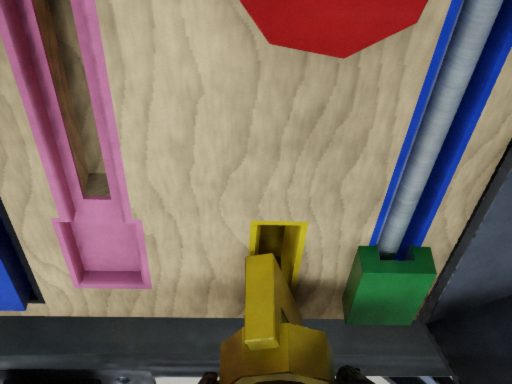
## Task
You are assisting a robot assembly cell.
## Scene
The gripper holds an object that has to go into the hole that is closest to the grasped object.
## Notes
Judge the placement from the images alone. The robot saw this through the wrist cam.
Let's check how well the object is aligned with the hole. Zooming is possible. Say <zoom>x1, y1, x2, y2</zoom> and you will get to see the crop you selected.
<zoom>160, 164, 380, 384</zoom>
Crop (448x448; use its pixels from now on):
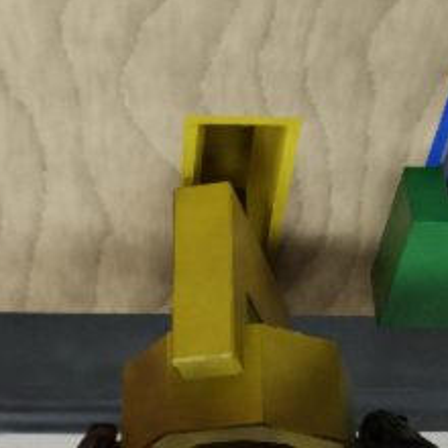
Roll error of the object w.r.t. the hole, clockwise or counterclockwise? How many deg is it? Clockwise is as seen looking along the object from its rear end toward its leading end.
18° counterclockwise
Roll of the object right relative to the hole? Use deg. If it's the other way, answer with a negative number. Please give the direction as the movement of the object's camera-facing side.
-18
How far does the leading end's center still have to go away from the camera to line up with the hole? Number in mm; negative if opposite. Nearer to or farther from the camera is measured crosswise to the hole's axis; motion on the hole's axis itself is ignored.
-6.0
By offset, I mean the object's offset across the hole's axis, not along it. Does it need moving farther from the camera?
No.
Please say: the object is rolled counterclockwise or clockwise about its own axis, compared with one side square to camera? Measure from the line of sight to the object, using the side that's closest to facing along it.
Counterclockwise
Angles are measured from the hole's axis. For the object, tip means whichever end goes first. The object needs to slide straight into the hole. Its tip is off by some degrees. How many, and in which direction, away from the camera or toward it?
2 degrees, toward the camera.
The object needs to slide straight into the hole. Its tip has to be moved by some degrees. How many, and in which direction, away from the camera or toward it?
2 degrees, away from the camera.
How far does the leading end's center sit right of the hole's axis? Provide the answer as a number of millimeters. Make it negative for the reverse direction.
0.5
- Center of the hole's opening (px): [230, 217]
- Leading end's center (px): [236, 253]
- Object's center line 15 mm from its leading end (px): [238, 363]
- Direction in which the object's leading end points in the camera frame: [0.00, -0.80, 0.60]
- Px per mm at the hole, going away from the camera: 4.2
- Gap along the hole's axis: 1.8 mm
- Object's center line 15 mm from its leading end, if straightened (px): [240, 361]
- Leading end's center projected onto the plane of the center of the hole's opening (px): [235, 242]
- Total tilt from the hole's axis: 2°
